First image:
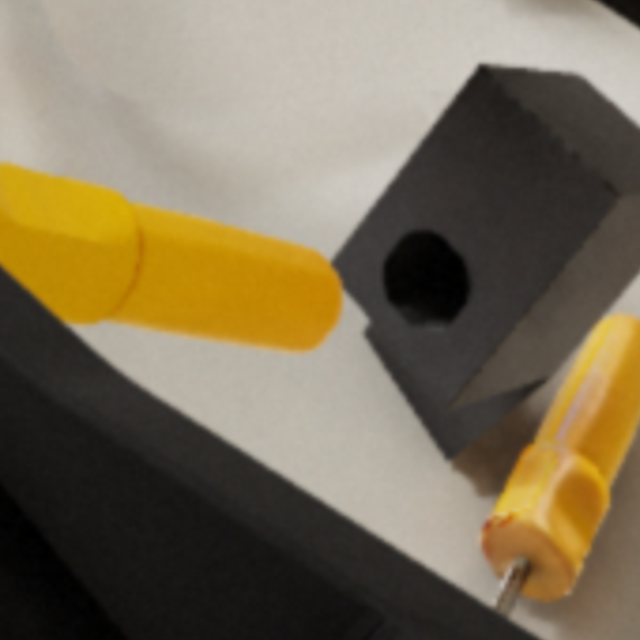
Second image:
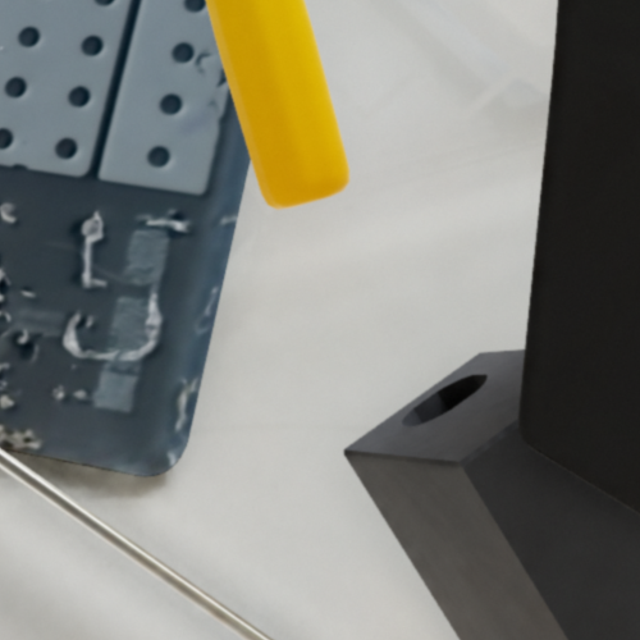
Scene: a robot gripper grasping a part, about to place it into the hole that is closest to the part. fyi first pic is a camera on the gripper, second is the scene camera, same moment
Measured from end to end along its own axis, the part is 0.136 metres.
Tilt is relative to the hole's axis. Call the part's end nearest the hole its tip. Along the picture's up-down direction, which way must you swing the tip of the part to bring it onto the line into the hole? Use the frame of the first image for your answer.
Upward
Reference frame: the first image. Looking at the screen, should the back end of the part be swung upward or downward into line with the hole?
downward
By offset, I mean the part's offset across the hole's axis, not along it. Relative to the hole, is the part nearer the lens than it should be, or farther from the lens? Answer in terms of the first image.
Nearer
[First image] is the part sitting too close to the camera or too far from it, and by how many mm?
too close to the camera, 3 mm
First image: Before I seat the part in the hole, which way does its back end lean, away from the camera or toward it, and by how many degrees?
Away from the camera, by 8 degrees.
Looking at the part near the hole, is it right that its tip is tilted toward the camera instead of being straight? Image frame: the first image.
Yes
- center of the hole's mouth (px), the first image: (425,280)
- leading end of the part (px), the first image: (314,303)
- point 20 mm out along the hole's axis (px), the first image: (343,293)
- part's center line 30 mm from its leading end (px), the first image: (105,258)
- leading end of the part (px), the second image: (311,202)
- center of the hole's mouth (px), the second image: (443,400)
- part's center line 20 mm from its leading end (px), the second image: (266,45)
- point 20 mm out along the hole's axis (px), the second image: (363,268)
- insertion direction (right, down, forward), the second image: [0.53, 0.84, 0.11]
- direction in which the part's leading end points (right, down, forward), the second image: [0.28, 0.96, 0.07]
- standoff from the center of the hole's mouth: 0.031 m
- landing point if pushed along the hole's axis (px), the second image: (438,409)
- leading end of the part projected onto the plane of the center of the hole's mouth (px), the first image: (444,280)
